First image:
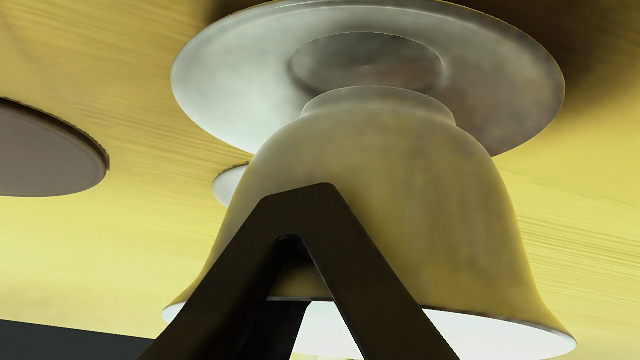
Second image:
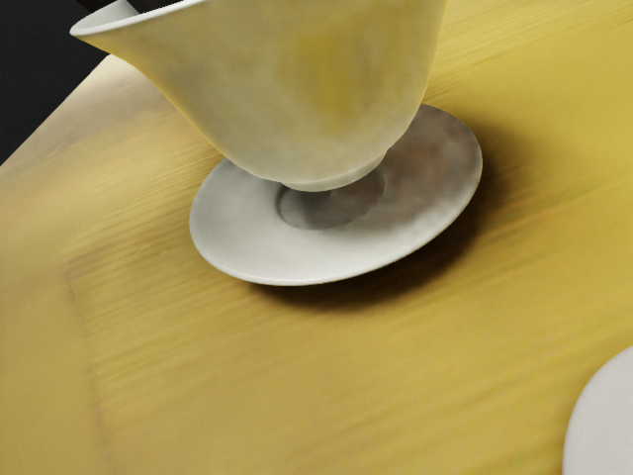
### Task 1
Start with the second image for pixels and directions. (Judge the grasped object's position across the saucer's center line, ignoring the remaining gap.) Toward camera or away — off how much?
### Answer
1 mm away from the camera.
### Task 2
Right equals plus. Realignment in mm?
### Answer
-3 mm
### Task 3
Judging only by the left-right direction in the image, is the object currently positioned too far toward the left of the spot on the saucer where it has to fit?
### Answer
No
